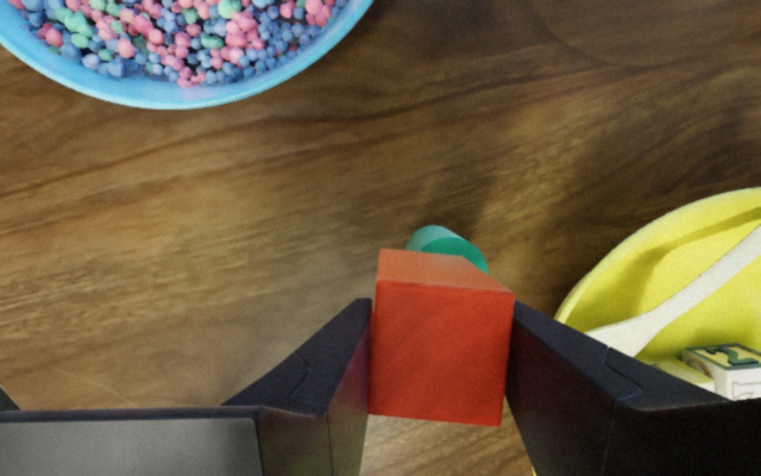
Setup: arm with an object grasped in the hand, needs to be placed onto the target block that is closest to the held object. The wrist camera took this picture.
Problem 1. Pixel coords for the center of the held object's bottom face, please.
(418, 293)

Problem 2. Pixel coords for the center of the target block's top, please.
(449, 274)

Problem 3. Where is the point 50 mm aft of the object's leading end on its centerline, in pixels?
(435, 338)

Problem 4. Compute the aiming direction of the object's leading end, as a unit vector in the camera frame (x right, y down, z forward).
[0.01, -0.08, 1.00]

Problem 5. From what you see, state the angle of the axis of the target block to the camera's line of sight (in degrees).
13.0°

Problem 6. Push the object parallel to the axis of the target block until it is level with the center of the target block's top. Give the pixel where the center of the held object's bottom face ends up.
(415, 286)

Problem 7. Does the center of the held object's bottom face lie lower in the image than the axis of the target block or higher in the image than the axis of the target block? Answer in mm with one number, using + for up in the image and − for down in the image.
-4.5

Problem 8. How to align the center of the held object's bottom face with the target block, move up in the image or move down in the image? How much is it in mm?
up, 4.5 mm

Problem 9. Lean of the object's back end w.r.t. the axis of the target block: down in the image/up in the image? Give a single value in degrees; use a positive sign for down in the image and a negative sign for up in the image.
-0.4

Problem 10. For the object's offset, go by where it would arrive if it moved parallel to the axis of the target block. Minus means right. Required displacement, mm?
-12.5 mm

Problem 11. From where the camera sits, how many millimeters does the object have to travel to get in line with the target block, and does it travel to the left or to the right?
12.5 mm, to the right

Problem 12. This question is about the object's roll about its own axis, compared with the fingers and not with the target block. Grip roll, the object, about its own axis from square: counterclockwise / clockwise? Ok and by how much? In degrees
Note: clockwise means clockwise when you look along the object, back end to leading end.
clockwise, 5.7°
